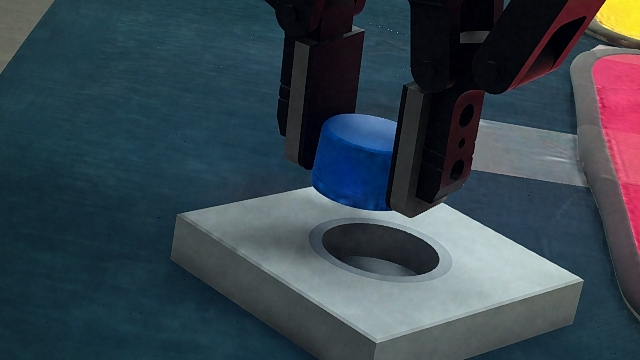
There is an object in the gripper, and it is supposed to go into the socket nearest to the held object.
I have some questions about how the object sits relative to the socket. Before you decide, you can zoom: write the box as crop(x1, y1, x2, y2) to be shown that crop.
crop(200, 80, 480, 360)
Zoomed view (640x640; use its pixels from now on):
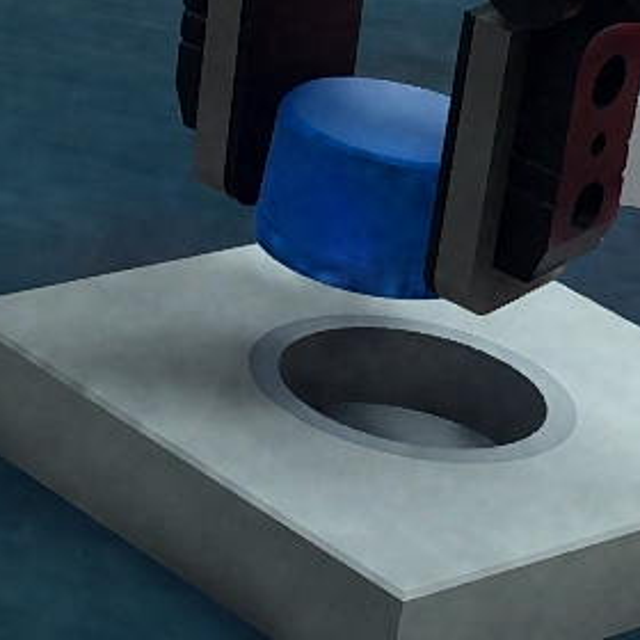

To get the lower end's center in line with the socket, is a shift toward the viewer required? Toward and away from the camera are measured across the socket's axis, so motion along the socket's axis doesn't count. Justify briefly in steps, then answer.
Lower end at (373, 251), socket at (412, 386)
Gap along the axis ≈ 12.4 mm
Pushed straight in, it lands at (355, 344)
Its miss has a component of 29.7 px away from the viewer
Scale that way ≈ 3.33 px/mm
Offset = 29.7 / 3.33 = 8.9 mm
Final answer: Yes

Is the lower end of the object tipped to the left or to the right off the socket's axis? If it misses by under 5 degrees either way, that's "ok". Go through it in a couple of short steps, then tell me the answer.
Lower end at (373, 251)
10 mm back along its center line: (388, 175)
If it were straight, that would be at (387, 175)
The difference has a component of 0.7 px to the right
At about 8.35 px/mm, that's 0.7 / 8.35 = 0.1 mm
Its rear end leans asin(0.1 / 10) = 1° that way, so its lower end points to the left
Final answer: ok

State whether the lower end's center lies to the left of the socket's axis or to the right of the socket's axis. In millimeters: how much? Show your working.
Lower end at (373, 251), socket at (412, 386)
Gap along the axis ≈ 12.4 mm
Pushed straight in, it lands at (355, 344)
Its miss has a component of 64.7 px to the left
Scale that way ≈ 8.28 px/mm
Offset = 64.7 / 8.28 = 7.8 mm
Final answer: 7.8 mm left

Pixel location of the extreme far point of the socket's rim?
(422, 332)

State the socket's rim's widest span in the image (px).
274

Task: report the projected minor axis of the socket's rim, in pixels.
111

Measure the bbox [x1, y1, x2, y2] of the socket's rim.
[278, 327, 547, 448]

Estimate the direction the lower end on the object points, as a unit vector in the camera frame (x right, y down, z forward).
[-0.18, 0.91, 0.37]

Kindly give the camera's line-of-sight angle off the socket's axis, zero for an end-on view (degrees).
66

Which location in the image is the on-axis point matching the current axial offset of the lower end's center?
(431, 292)
